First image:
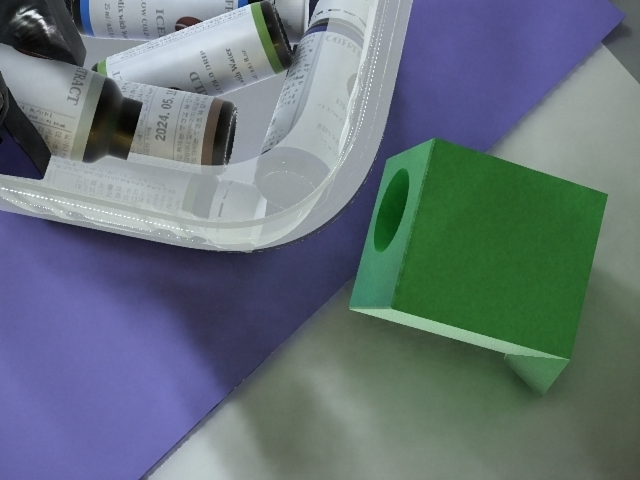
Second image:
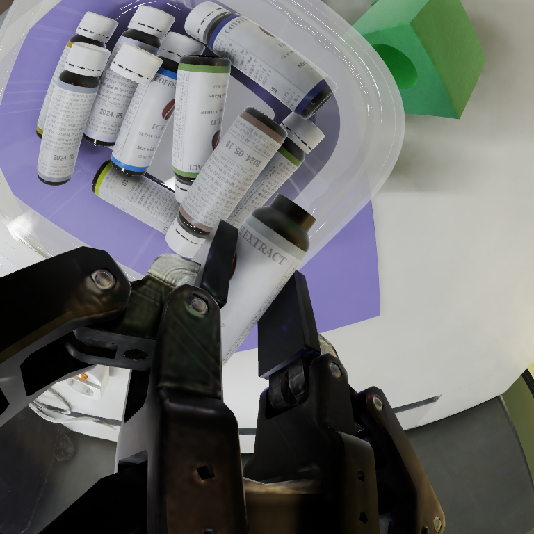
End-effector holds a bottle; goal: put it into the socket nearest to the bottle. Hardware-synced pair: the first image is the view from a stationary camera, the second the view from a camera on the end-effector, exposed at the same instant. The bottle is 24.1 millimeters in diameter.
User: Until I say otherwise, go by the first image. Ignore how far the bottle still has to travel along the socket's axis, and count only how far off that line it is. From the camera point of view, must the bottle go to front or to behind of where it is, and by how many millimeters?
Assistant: To behind, 3.3 mm
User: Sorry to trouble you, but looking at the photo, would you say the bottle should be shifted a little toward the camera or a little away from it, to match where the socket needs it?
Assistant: away
